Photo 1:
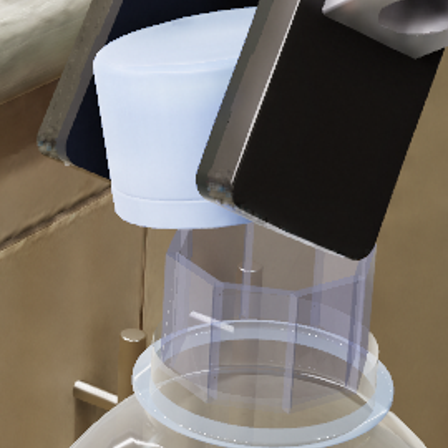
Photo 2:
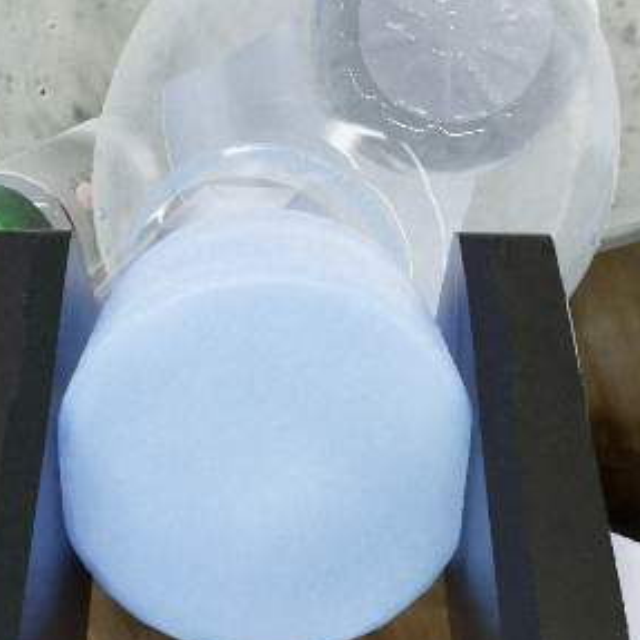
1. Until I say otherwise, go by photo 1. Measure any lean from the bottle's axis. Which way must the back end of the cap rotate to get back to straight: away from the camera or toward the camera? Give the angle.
Toward the camera, 8.9°

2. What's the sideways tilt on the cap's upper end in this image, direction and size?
Left, 12.5°

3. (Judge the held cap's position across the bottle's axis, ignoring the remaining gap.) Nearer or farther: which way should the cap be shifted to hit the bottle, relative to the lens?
Nearer

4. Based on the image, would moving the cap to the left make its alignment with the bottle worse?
Yes

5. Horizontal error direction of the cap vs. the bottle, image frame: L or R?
L

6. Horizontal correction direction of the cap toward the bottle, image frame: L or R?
R
